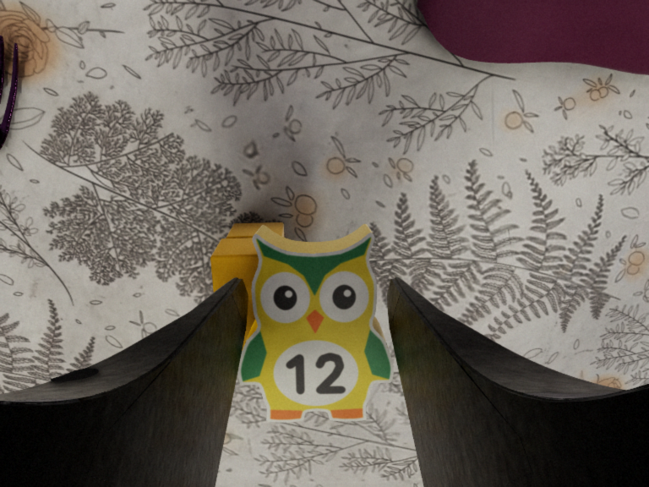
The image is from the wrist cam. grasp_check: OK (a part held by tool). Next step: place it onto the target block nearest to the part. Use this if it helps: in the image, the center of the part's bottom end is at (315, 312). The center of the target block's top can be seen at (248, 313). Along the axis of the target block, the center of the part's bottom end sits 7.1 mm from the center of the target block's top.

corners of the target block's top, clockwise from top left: (208, 255), (279, 253), (284, 366), (219, 369)
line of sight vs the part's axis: 21.2°
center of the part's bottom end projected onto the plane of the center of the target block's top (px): (314, 304)
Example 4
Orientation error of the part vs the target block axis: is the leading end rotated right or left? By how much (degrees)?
right, 3.7°
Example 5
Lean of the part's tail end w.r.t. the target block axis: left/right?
left
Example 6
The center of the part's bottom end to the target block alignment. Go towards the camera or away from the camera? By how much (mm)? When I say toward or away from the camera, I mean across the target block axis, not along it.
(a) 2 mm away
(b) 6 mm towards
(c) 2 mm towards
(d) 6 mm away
d
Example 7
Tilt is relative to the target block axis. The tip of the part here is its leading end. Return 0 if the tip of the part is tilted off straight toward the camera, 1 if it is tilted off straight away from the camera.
1
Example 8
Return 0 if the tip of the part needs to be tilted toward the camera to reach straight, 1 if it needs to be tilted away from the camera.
0
